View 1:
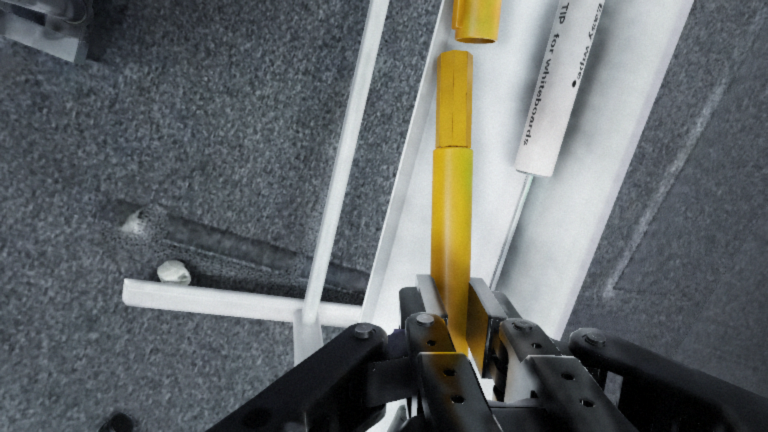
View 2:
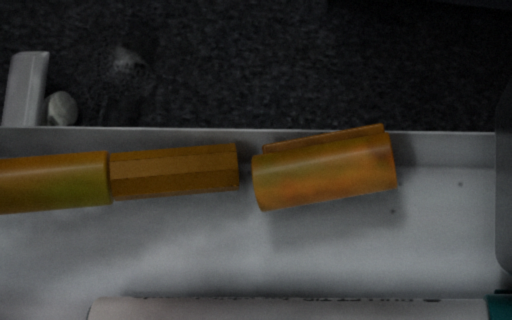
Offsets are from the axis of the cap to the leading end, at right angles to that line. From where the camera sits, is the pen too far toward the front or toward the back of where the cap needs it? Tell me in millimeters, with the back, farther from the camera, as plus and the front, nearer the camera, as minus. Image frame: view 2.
+4.1 mm
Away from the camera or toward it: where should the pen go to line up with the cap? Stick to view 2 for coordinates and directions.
Toward it
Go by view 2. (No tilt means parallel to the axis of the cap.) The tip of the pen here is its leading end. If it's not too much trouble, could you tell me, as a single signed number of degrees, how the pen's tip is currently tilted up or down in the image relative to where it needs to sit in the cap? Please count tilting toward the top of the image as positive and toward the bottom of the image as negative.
-4°
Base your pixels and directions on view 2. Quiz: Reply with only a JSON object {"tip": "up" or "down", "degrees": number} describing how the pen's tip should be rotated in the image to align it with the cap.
{"tip": "up", "degrees": 4}
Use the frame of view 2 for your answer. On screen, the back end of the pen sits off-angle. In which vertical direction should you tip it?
Down
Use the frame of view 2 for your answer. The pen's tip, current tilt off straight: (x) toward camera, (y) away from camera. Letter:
y
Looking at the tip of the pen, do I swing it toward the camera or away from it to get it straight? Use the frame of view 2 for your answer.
Toward
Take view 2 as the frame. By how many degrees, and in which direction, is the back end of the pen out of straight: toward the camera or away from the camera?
15°, toward the camera
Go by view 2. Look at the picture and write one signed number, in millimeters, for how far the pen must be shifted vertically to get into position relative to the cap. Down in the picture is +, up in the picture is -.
+5.9 mm
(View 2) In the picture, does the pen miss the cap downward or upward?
It misses upward in the picture.
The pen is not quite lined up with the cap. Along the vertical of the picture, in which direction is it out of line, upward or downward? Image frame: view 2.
Upward
